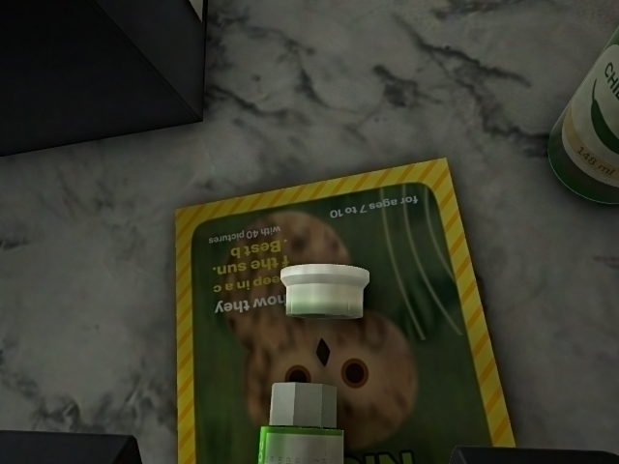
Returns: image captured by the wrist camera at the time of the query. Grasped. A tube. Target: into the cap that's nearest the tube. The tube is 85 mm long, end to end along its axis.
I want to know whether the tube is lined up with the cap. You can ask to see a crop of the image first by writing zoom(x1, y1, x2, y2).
zoom(230, 264, 430, 464)
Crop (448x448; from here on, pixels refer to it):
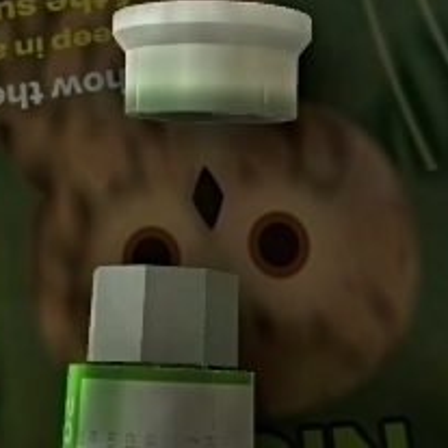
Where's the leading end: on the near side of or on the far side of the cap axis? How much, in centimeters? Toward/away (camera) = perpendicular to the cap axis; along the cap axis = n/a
Can't tell exactly from this view: somewhere between 1.00 cm to the near side and 1.30 cm to the far side. I'd look again from closer, or from another side.
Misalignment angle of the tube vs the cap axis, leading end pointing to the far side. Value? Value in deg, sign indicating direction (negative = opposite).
+11
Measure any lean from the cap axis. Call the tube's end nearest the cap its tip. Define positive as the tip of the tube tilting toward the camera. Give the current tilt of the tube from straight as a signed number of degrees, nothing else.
-11
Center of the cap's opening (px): (210,117)
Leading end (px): (165,272)
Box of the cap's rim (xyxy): [135, 112, 284, 122]
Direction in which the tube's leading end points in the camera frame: [0.04, -0.90, 0.44]
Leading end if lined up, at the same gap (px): (207,274)
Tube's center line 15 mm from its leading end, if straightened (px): (162,374)
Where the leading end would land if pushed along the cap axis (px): (169,116)
